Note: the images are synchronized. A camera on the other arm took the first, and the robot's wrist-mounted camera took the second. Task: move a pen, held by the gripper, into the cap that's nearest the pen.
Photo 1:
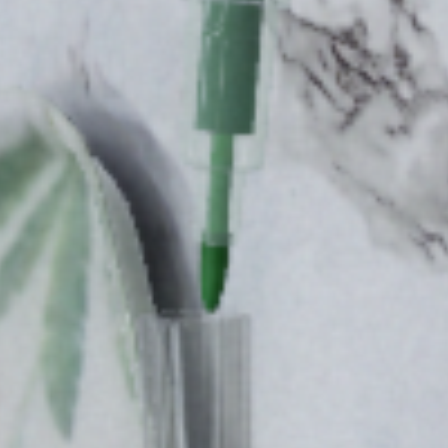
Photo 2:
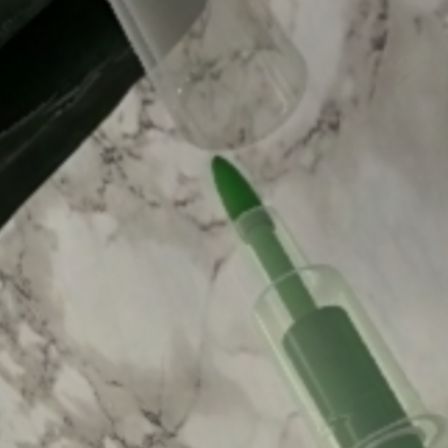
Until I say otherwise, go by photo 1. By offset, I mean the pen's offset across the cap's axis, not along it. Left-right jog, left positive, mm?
1.4 mm
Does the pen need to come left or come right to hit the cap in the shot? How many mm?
Left, 1.4 mm
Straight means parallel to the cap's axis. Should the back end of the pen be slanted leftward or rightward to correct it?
It should be slanted leftward.
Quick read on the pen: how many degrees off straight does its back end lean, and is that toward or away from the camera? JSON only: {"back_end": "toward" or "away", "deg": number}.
{"back_end": "toward", "deg": 2}
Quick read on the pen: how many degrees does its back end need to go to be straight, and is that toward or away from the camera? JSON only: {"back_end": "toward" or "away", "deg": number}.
{"back_end": "away", "deg": 2}
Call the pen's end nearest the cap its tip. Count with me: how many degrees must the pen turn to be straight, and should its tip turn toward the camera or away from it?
2 degrees, toward the camera.
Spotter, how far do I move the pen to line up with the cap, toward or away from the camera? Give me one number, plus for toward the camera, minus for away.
-4.9 mm
